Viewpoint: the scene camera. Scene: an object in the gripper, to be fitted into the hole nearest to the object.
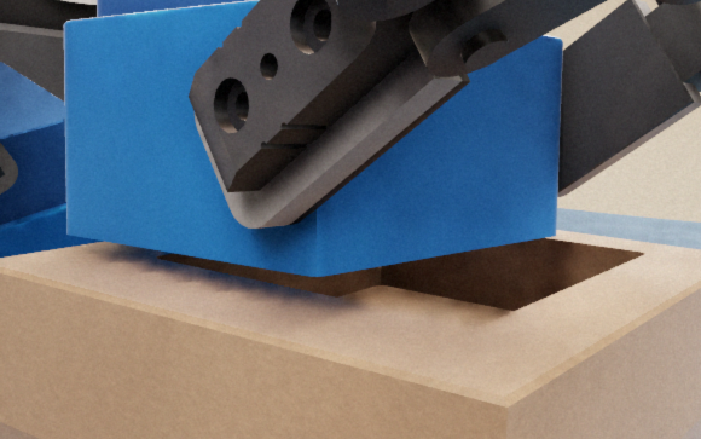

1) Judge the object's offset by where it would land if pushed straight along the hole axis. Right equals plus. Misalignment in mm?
-17.4 mm
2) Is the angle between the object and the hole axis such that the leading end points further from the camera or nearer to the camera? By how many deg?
Nearer, 3°
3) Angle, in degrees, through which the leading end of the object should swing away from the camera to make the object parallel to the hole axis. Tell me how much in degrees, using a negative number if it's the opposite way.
3
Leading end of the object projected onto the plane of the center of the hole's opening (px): [321, 253]
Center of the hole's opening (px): [416, 255]
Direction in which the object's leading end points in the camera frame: [-0.02, 1.00, 0.10]
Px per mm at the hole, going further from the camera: 1.1
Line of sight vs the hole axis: 78°
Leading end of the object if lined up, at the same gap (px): [416, 236]
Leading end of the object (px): [321, 234]
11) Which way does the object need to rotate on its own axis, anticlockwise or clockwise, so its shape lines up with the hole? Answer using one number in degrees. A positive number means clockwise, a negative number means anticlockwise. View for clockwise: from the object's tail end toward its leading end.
-5
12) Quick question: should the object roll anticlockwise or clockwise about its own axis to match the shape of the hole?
Anticlockwise
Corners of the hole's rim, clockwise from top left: [151, 257], [381, 214], [648, 253], [476, 327]
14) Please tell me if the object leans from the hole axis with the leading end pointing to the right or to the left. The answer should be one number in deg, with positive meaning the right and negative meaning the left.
1
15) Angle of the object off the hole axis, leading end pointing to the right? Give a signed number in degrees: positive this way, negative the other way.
1
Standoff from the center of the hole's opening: 3.5 mm
